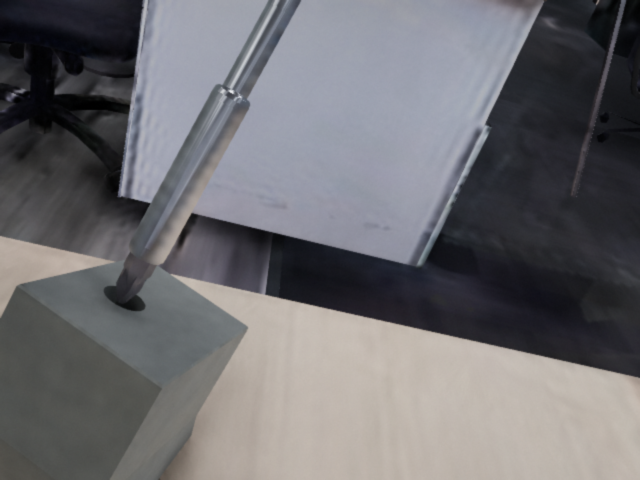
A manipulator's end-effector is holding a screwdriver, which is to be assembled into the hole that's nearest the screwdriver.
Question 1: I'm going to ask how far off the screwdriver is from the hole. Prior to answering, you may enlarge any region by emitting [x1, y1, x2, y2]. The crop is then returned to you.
[40, 190, 210, 360]
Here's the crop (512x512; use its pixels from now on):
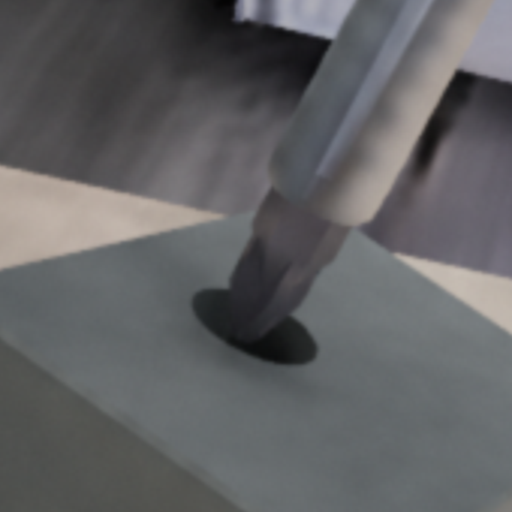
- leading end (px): (241, 335)
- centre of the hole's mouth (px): (255, 326)
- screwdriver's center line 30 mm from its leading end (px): (405, 34)
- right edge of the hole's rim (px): (317, 355)
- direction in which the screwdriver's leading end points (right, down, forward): [-0.50, 0.86, 0.10]
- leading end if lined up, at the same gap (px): (262, 314)
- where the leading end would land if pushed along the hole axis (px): (234, 348)

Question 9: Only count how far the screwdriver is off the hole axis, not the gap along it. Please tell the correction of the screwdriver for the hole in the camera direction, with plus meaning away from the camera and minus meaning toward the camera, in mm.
+6.0 mm

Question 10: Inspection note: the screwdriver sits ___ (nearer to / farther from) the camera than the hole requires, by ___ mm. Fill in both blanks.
Nearer to, 6.0 mm

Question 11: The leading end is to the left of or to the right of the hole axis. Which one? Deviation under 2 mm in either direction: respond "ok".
ok

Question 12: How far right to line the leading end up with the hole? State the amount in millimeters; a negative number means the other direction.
0.7

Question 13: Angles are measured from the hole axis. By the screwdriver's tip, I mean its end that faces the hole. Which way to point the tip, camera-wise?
Away from the camera.

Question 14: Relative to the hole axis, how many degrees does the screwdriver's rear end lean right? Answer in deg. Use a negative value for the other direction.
0
